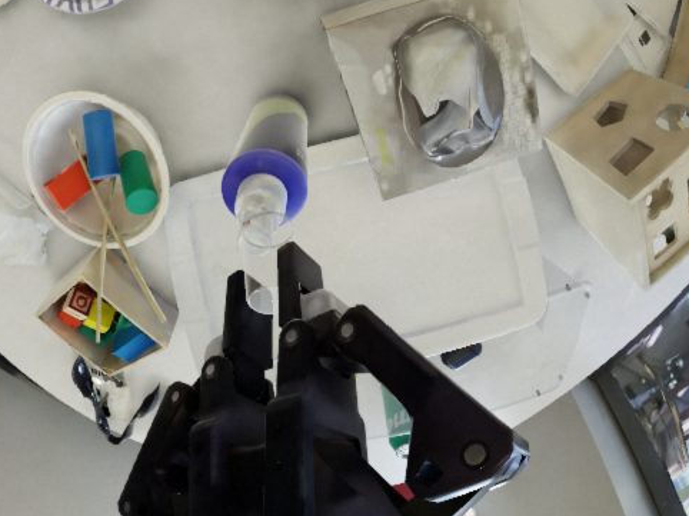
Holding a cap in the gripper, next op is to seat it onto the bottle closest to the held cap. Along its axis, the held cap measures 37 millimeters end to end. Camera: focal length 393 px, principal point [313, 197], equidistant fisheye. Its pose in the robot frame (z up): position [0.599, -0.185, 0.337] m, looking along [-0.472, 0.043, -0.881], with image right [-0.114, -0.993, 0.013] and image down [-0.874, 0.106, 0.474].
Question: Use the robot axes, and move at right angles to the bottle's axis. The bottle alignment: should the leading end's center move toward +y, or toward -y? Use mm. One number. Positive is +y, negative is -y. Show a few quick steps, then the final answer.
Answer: Move to the right ≈ -5.2 mm, along [-0.32, -0.95, 0.00]
Move away from the viewer ≈ 11.9 mm, along [-0.95, 0.32, 0.00]
y: -5.2 × -0.95 + 11.9 × 0.32 = 8.7 mm
Final answer: 8.7

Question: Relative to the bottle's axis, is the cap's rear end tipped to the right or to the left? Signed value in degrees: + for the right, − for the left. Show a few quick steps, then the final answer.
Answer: Leading end at [268, 230]
30 mm back along its center line: [273, 286]
If it were straight, that would be at [261, 274]
The difference has a component of 14.0 px to the right
At about 2.63 px/mm, that's 14.0 / 2.63 = 5.3 mm
Its rear end leans asin(5.3 / 30) = 10° that way, so its leading end points to the left
Final answer: 10

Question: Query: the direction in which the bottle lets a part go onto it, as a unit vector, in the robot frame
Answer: [0.00, 0.00, -1.00]

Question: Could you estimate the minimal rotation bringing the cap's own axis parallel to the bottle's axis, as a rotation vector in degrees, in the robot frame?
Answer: [-6, 14, 0]

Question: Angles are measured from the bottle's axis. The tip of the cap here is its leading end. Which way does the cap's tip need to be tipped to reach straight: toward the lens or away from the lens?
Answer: Away from the lens, by 12°.

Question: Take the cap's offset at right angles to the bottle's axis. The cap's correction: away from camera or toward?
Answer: Away from the camera.
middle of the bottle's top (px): [253, 244]
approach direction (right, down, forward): [-0.01, -0.47, 0.88]
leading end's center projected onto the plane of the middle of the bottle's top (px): [269, 225]
